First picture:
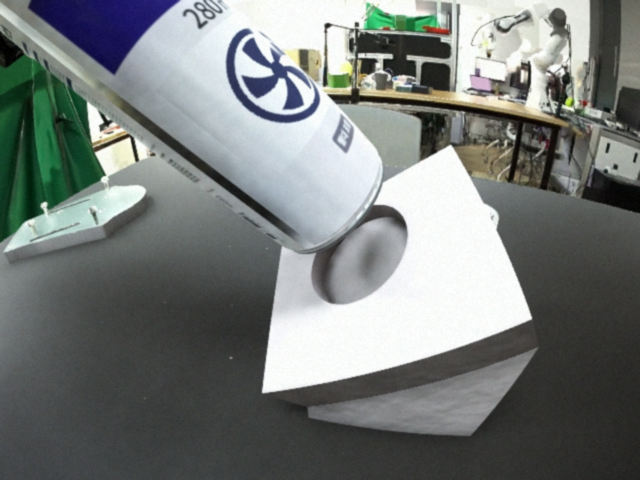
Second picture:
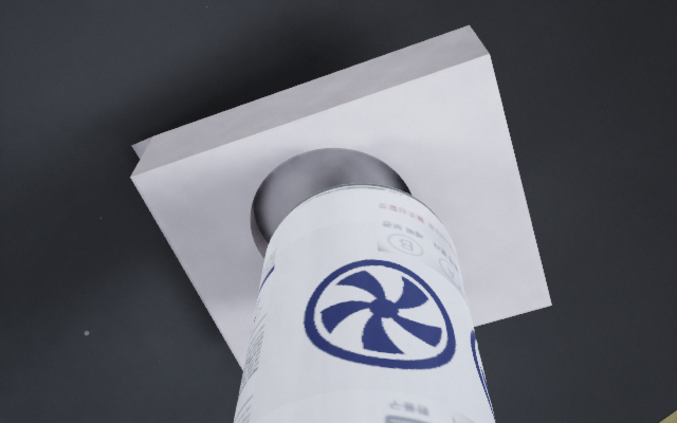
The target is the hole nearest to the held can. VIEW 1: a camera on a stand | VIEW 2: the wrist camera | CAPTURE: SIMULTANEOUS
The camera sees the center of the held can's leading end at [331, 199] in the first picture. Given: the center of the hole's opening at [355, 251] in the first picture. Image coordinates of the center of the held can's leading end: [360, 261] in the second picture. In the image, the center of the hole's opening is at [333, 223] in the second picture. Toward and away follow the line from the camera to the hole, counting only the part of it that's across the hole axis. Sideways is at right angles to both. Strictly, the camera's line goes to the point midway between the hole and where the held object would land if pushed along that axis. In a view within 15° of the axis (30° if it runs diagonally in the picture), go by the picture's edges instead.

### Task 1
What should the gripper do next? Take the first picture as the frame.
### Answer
Tilt the held can's tail end 2 deg toward the top of the picture, pivoting on its leading end. Shift the held can 10.2 mm toward the bottom of the picture and 2.5 mm away from the viewer. Then guide it straight in.
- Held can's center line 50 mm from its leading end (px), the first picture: [248, 126]
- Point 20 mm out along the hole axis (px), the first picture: [332, 229]
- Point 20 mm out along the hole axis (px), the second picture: [333, 254]
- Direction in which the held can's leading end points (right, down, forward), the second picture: [0.02, -0.52, 0.85]
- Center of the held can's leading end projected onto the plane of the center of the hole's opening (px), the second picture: [356, 209]
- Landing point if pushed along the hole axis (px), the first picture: [371, 239]
